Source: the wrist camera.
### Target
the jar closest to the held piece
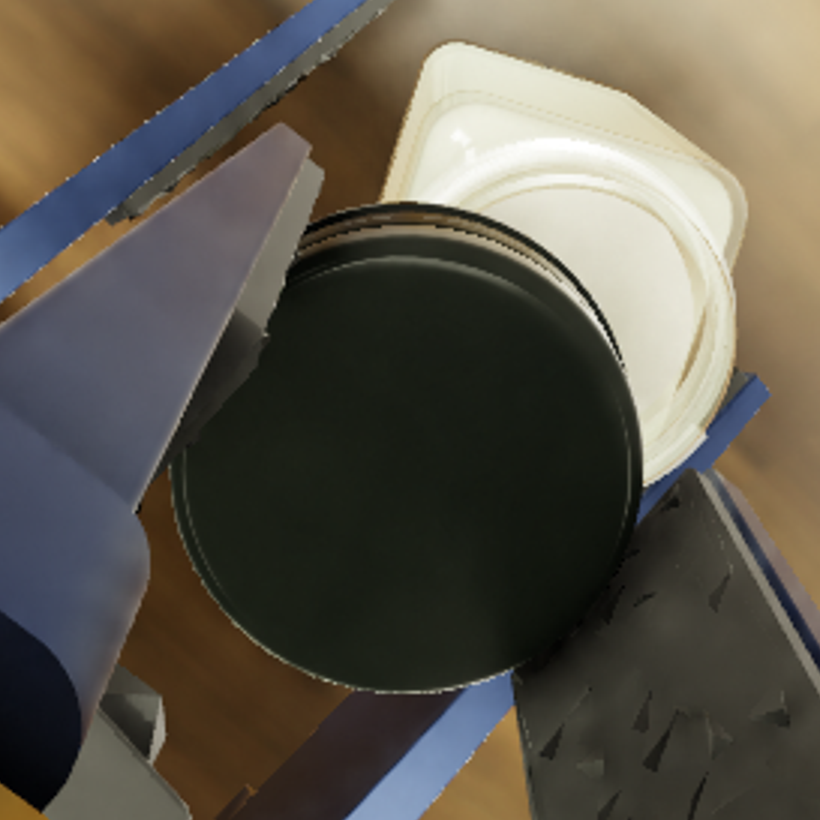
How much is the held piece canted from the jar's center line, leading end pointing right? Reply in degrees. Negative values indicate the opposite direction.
-1

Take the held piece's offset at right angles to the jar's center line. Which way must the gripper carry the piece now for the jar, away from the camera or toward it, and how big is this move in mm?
Toward the camera, 1.4 mm.

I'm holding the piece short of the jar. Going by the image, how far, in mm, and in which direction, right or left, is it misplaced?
16.1 mm, left
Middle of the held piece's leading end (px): [406, 419]
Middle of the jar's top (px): [563, 340]
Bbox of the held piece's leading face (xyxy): [182, 199, 629, 631]
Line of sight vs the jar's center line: 18 degrees
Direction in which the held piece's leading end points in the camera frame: [-0.01, -0.11, 0.99]
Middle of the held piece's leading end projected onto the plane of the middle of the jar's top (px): [409, 372]
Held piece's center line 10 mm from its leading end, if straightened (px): [404, 461]
